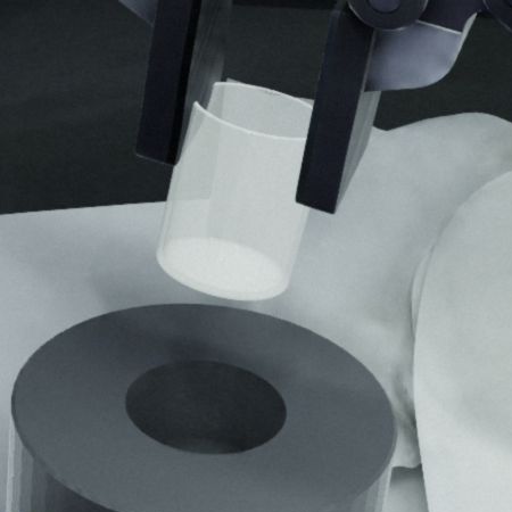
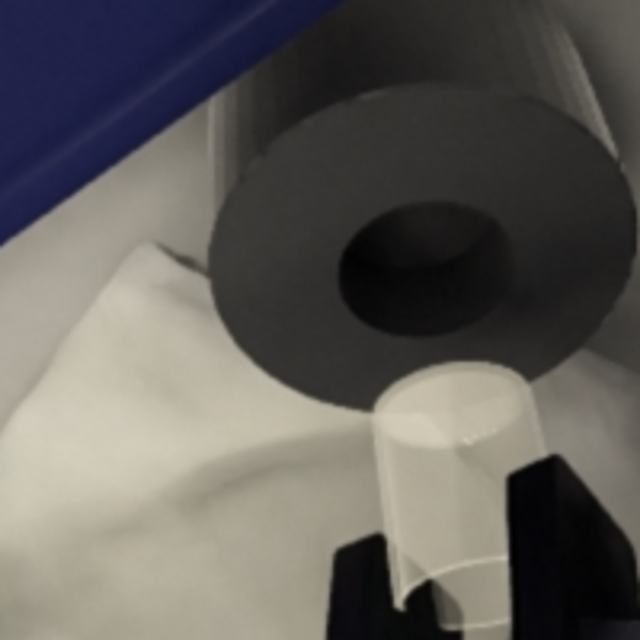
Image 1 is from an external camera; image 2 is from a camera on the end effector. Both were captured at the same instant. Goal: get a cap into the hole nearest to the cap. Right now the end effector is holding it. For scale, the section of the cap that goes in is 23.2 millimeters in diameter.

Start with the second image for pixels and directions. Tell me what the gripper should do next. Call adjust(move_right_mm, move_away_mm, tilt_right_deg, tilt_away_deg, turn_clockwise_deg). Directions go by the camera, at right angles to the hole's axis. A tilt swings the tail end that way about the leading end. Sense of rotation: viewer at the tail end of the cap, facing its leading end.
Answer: adjust(0.1, -0.3, 0, -11, 0)
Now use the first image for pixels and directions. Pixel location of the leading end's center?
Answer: (221, 271)
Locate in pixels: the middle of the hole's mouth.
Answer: (205, 405)
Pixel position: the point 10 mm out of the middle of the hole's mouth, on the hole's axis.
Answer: (211, 358)
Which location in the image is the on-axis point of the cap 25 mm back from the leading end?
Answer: (256, 132)
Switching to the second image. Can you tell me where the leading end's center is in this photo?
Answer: (451, 403)
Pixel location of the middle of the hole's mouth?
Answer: (427, 273)
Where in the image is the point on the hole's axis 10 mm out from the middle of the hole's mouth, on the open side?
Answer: (435, 317)
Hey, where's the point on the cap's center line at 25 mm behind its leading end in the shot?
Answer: (480, 567)
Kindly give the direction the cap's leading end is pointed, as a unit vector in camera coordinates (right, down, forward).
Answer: [-0.15, -0.85, 0.50]
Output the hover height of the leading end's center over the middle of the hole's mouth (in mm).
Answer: 27.2 mm
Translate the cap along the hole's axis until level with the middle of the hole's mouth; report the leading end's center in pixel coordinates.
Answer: (427, 274)
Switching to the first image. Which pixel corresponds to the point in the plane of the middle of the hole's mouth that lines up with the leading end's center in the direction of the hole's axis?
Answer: (207, 405)
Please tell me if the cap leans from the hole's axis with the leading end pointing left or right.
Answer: left
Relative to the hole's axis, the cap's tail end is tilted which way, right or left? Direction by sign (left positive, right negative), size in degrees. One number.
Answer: -7.3
